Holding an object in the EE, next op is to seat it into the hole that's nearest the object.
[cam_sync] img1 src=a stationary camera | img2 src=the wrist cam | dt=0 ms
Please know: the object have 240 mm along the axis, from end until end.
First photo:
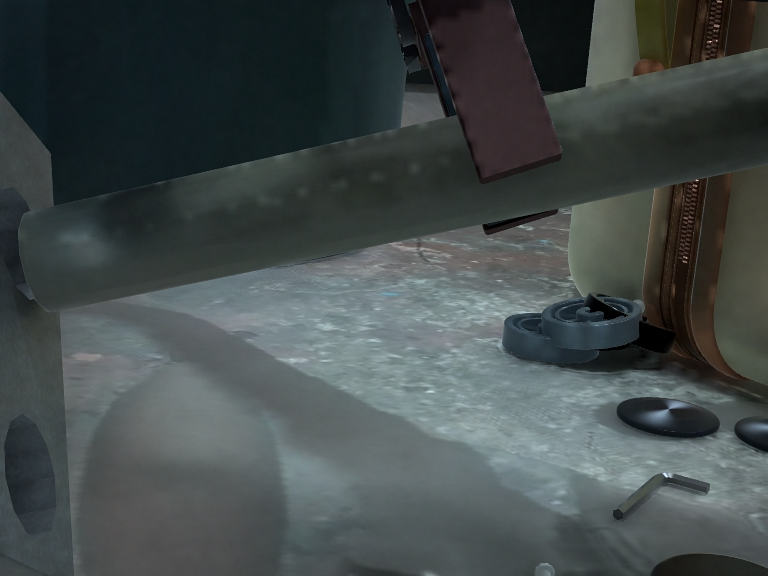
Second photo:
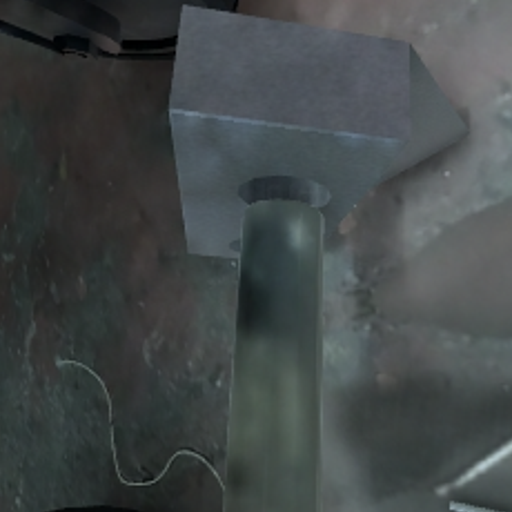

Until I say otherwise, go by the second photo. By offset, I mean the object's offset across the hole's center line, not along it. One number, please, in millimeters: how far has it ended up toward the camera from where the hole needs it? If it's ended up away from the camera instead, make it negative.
-6.5 mm
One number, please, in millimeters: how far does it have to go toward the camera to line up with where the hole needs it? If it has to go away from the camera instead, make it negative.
+6.5 mm
